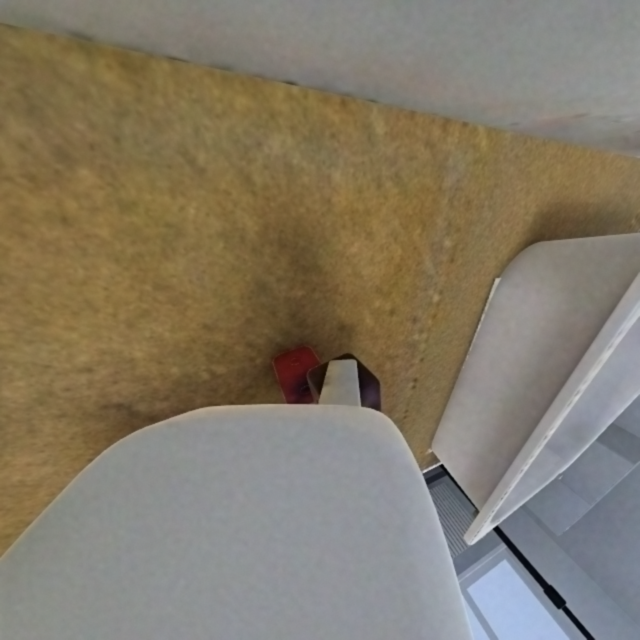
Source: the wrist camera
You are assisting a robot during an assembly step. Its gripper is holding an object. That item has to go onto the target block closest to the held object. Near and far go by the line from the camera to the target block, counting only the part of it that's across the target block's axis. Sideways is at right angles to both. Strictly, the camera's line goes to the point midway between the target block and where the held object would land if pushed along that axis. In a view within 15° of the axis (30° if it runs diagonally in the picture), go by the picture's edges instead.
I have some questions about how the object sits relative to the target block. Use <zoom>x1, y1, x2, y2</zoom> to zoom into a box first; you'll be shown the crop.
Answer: <zoom>230, 270, 400, 440</zoom>
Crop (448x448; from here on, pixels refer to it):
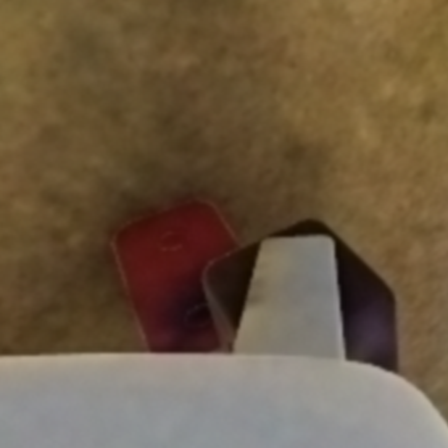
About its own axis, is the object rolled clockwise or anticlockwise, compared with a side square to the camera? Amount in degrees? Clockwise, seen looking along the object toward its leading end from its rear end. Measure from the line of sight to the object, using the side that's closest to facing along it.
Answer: Clockwise, 18.7 degrees
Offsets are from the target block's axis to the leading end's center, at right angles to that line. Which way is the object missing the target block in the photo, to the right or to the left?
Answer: It's missing it to the right.
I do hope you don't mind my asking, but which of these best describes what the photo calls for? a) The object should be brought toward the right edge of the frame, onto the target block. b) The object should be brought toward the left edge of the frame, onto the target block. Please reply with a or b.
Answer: b
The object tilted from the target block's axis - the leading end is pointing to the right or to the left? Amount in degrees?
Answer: Left, 3.5 degrees
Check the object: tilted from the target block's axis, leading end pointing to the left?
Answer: Yes
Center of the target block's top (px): (201, 317)
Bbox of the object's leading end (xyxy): [197, 210, 326, 353]
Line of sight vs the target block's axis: 46.8 degrees
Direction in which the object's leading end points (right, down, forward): [-0.42, -0.40, 0.82]
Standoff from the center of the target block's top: 3.4 mm
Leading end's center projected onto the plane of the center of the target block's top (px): (262, 275)
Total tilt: 3.5 degrees
